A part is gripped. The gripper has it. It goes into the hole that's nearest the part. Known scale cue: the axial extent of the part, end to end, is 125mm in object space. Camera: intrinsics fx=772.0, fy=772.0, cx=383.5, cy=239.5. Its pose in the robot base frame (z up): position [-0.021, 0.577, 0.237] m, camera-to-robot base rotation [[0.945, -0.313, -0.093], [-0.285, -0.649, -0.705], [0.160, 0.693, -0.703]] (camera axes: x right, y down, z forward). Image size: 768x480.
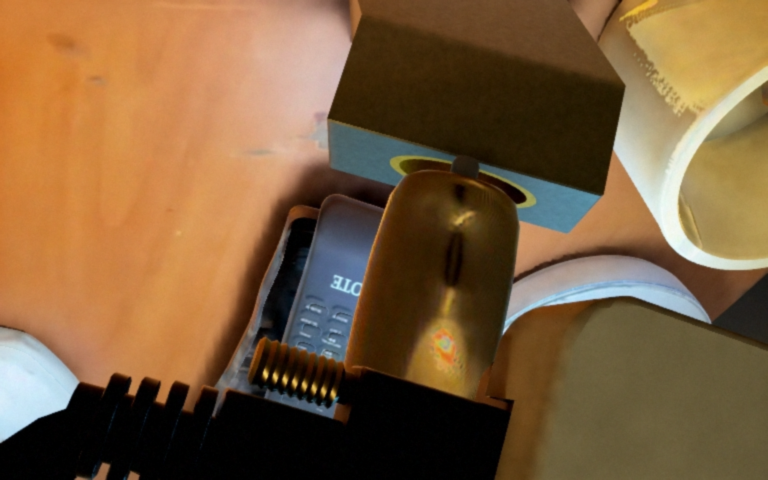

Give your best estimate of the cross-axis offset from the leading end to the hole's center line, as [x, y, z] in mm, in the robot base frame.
[-3.3, -16.6, -8.4]

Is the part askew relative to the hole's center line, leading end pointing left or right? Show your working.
Leading end at (466, 161)
50 mm back along its center line: (425, 339)
If it were straight, that would be at (419, 338)
The difference has a component of 5.5 px right
At about 4.04 px/mm, that's 5.5 / 4.04 = 1.4 mm
Its rear end leans asin(1.4 / 50) = 2° that way, so its leading end points left
Answer: left

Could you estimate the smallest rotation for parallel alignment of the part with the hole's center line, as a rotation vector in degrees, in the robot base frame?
[0, -2, 0]

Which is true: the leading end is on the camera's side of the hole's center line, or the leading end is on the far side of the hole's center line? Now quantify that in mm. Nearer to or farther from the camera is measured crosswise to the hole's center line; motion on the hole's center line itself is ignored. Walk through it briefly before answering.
Leading end at (466, 161), hole at (462, 182)
Gap along the axis ≈ 1.8 mm
Pushed straight in, it lands at (468, 155)
Its miss has a component of 27.7 px towards the camera
Scale that way ≈ 1.47 px/mm
Offset = 27.7 / 1.47 = 18.8 mm
Answer: 18.8 mm to the camera's side

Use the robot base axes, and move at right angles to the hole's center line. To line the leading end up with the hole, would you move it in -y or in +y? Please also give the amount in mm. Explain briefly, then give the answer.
Move right ≈ 0.4 mm, along [0.84, -0.39, 0.39]
Move away from the camera ≈ 18.9 mm, along [-0.19, -0.87, -0.45]
y: 0.4 × -0.39 + 18.9 × -0.87 = -16.6 mm
Answer: 16.6 mm -y

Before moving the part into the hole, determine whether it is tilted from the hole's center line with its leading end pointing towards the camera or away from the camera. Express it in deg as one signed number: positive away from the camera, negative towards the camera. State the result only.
1
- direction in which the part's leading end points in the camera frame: [0.24, -0.92, 0.31]
